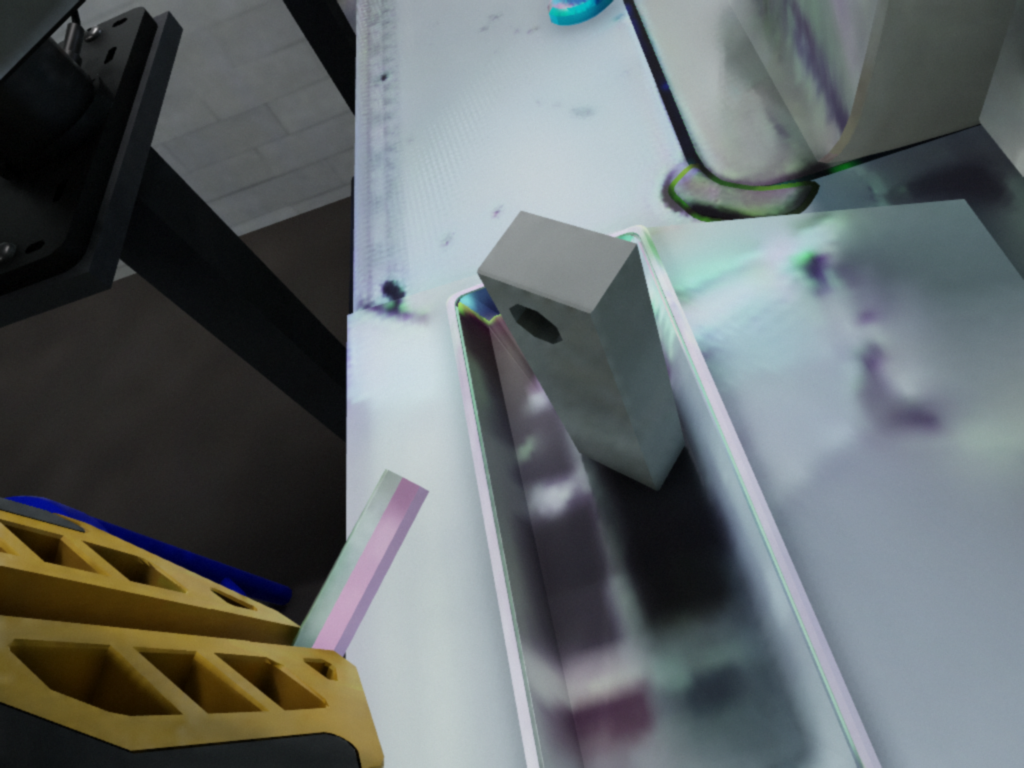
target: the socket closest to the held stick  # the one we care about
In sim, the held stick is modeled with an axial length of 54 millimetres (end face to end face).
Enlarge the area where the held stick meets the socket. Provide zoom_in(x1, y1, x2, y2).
zoom_in(120, 180, 620, 680)
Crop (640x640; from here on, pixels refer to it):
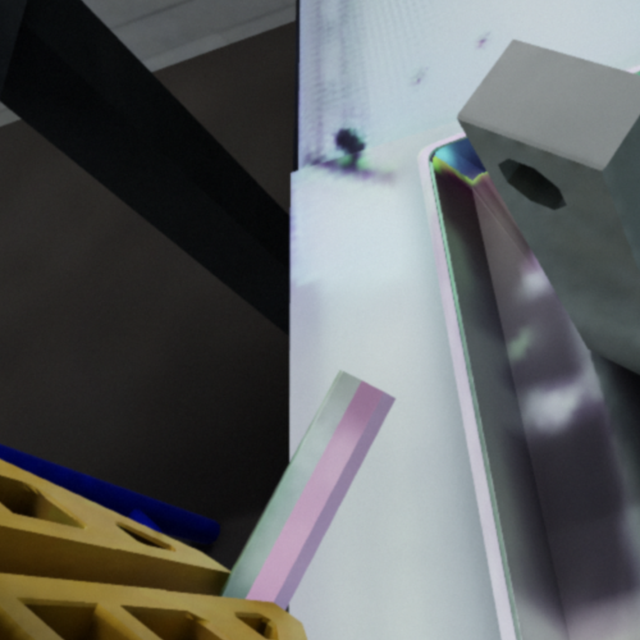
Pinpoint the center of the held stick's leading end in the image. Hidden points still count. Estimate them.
(367, 384)
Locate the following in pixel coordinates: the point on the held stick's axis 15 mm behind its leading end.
(308, 495)
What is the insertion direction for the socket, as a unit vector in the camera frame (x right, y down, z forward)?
[0.54, -0.80, 0.27]
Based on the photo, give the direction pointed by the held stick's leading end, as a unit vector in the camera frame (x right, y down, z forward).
[0.44, -0.87, 0.22]
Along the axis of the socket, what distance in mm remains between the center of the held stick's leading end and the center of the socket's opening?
34.5 mm
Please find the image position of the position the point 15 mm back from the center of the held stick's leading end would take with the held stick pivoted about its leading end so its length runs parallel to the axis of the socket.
(295, 488)
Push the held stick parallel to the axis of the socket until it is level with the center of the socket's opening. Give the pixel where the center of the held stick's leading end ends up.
(515, 170)
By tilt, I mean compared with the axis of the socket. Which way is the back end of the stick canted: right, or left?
It's canted right.
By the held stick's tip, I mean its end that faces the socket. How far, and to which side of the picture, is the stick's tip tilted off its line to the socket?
7° to the left
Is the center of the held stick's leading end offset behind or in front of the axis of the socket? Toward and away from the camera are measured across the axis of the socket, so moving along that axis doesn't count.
In front
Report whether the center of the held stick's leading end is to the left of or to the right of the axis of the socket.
Left
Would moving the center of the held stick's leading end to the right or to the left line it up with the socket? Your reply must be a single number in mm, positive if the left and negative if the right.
-2.9
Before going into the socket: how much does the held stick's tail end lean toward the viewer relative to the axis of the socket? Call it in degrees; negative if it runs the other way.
-3
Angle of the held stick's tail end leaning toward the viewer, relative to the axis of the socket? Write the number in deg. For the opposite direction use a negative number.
-3
